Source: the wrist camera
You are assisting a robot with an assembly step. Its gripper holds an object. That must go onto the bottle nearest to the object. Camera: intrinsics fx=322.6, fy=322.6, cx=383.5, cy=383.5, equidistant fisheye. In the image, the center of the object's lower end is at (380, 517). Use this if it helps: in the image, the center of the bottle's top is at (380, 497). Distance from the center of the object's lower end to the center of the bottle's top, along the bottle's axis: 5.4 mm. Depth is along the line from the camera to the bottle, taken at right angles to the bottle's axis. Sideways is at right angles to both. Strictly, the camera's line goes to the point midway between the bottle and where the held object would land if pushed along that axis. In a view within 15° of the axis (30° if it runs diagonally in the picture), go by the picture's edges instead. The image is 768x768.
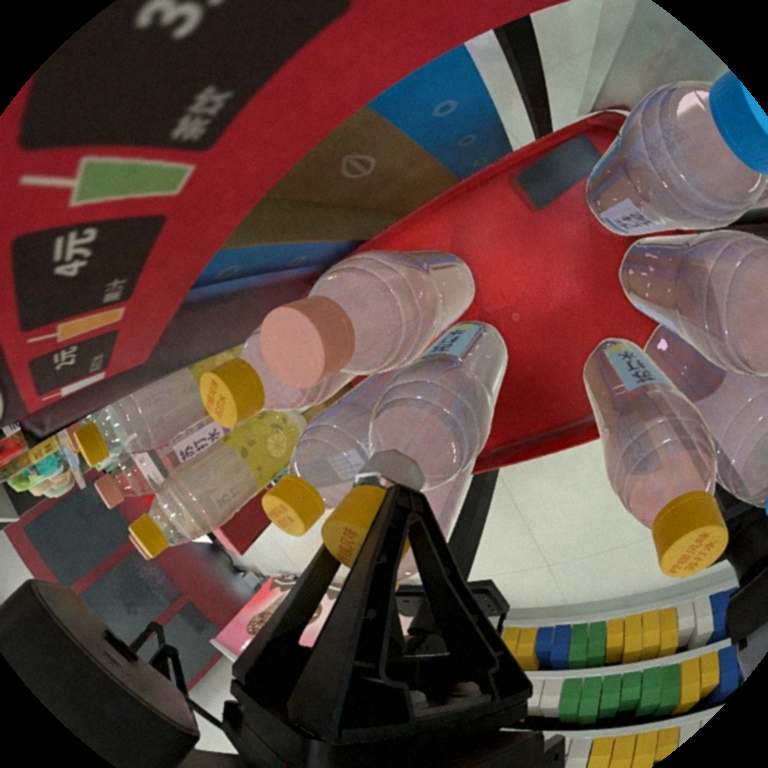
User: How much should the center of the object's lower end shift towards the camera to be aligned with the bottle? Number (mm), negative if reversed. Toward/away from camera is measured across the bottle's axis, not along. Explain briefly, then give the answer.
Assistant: Leading end at (380, 517), bottle at (380, 497)
Gap along the axis ≈ 5.4 mm
Pushed straight on, it lands at (386, 508)
Its miss has a component of 5.4 px away from the camera
Scale that way ≈ 1.6 px/mm
Offset = 5.4 / 1.6 = 3.4 mm
So: 3.4
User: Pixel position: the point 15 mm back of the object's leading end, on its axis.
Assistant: (361, 544)
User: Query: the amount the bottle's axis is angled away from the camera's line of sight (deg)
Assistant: 51 deg
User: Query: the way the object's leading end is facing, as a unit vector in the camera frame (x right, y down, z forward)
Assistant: [0.44, -0.36, 0.82]
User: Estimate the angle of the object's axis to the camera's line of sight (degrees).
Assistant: 53 deg
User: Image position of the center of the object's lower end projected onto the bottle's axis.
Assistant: (373, 506)
